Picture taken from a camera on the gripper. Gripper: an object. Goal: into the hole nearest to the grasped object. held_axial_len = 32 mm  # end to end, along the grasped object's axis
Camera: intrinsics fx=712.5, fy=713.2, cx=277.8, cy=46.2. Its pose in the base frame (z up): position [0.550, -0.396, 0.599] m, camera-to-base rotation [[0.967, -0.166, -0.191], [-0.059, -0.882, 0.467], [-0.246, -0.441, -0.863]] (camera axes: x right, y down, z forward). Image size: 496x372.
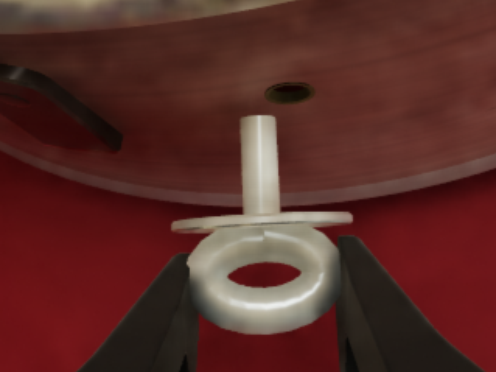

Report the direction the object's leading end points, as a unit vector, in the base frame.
[0.06, 0.98, 0.20]
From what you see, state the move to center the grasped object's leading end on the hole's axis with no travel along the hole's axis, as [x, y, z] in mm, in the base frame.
[5.6, 0.0, 0.9]
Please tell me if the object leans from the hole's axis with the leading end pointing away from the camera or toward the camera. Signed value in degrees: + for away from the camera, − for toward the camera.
-12
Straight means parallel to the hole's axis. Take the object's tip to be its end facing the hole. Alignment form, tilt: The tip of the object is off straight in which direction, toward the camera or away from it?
The tip is off straight by 12° toward the camera.
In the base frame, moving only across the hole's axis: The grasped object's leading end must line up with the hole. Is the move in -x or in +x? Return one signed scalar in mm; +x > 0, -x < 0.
+5.6
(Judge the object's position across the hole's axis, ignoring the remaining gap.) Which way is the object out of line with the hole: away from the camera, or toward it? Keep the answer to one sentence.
It is out of line away from the camera.
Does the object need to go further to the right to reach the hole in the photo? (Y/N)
Y
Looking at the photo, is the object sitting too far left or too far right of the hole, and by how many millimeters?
Too far left, 5.3 mm
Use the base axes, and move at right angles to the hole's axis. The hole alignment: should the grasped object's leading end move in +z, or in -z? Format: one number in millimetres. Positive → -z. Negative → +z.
-0.9
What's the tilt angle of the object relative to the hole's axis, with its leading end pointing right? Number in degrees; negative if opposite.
+1
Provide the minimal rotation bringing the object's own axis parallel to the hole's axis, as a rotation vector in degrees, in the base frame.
[-11, 0, 3]
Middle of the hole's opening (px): (289, 94)
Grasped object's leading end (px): (257, 118)
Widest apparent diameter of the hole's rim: 40 px
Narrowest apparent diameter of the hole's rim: 16 px
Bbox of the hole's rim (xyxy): [269, 86, 310, 102]
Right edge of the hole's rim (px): (310, 93)
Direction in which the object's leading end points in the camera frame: [-0.05, -0.96, 0.27]
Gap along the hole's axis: 2.7 mm
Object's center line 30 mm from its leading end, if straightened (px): (267, 321)
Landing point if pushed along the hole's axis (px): (256, 102)
